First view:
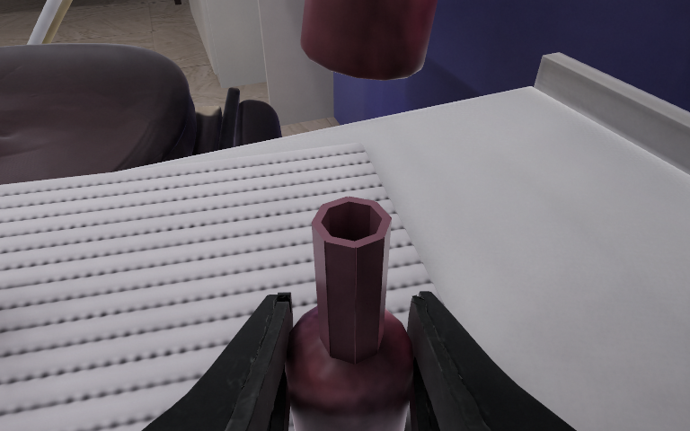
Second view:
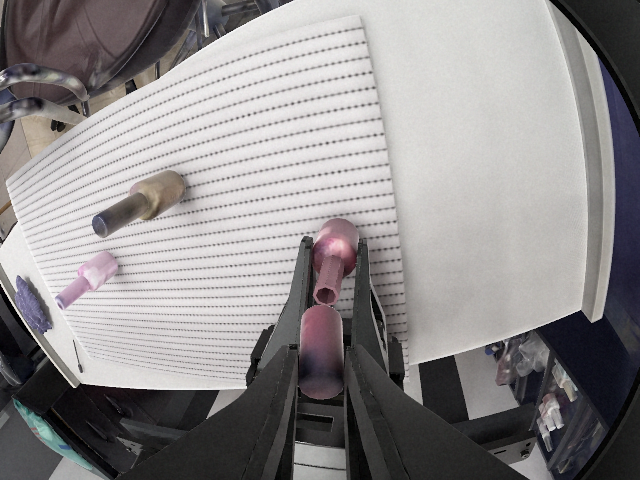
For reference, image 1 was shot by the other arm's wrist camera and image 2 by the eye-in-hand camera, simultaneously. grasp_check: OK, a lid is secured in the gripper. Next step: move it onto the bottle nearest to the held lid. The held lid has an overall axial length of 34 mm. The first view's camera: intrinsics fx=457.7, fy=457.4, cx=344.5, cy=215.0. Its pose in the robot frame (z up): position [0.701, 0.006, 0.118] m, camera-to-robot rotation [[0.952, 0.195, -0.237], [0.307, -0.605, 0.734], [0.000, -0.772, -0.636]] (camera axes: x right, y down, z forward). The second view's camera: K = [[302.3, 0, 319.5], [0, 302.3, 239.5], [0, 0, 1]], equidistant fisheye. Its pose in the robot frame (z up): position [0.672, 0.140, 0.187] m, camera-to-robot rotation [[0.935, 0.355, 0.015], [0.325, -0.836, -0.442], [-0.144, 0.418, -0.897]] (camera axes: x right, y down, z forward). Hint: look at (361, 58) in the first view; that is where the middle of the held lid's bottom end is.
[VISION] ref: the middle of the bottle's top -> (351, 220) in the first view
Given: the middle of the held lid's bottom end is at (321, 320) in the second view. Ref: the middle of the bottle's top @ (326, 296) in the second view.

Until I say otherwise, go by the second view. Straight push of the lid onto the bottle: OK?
No. Tilt the lid's back end 8 degrees left and 3 degrees away from the camera, pivoting on its leading end. Shift the lid 4.9 mm away from the camera. Then guide it straight on.
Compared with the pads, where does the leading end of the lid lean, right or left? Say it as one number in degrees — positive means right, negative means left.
0
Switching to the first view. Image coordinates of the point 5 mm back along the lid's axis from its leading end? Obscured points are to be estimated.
(368, 18)
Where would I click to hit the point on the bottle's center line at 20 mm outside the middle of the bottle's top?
(353, 99)
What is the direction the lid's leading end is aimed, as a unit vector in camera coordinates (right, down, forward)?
[-0.14, 0.78, 0.60]
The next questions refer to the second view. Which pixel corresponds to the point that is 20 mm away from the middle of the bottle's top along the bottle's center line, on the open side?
(319, 323)
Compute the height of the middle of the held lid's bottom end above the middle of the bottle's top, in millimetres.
23.5
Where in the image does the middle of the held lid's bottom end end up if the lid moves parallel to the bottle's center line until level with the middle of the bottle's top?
(328, 287)
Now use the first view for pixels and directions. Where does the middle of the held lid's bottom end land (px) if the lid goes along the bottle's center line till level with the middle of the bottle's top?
(358, 201)
